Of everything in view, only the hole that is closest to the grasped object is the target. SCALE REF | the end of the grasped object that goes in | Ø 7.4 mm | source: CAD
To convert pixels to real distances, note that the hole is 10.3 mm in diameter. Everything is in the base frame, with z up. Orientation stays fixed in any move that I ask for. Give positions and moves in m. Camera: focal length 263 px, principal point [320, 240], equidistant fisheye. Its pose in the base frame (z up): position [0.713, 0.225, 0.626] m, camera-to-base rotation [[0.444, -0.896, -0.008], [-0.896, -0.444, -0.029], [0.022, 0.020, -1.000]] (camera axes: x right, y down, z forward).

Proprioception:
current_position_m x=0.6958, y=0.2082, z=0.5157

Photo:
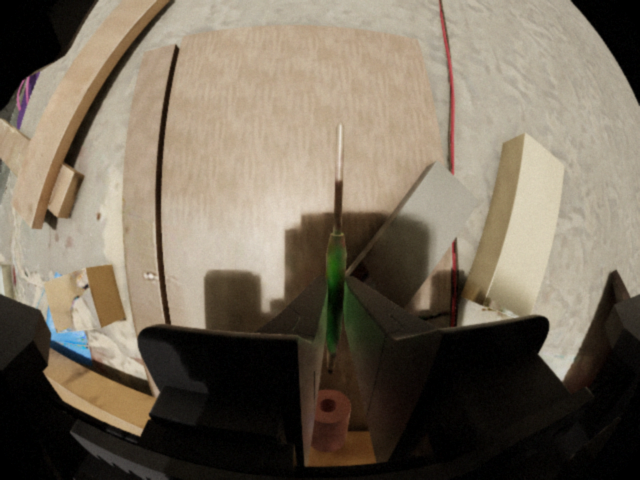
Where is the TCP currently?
x=0.6958, y=0.2082, z=0.5157

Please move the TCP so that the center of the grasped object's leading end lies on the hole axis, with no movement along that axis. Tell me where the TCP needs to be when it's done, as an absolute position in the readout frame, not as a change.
x=0.6963, y=0.2087, z=0.5134
